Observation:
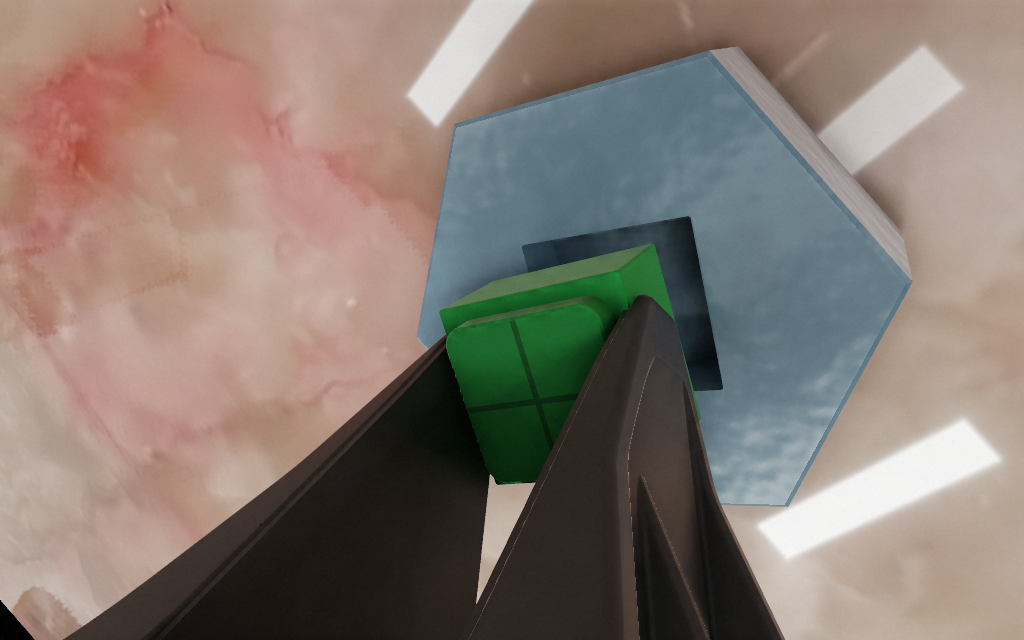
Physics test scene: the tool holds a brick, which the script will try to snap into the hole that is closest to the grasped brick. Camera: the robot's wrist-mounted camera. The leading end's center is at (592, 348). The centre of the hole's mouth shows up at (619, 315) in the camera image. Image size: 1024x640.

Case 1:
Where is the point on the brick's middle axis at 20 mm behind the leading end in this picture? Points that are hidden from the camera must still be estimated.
(548, 391)

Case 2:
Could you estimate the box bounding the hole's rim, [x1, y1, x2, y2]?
[521, 215, 723, 398]

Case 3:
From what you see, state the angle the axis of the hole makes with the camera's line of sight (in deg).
27°

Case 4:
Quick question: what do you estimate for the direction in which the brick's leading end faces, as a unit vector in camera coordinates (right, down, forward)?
[0.44, -0.30, 0.85]

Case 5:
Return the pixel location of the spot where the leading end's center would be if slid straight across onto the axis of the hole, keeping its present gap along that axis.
(603, 334)

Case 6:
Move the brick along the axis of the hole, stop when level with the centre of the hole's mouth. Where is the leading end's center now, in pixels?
(608, 328)

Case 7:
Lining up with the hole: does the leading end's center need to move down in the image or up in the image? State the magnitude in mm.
up, 3.0 mm

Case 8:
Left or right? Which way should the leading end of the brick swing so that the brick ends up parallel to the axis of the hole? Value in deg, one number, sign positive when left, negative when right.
1

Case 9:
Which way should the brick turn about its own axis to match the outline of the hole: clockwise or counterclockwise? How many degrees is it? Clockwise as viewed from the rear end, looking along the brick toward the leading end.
clockwise, 4°

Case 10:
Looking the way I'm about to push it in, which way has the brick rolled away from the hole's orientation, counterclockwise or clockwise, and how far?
Counterclockwise, 4°.

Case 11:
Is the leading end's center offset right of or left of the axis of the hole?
left

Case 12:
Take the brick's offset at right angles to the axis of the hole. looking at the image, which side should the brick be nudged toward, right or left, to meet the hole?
right

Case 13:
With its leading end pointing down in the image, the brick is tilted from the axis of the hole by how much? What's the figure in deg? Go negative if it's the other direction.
3

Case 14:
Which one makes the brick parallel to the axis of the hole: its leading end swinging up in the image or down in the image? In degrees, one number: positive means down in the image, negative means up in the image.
-3

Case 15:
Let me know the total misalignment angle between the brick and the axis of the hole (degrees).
3°
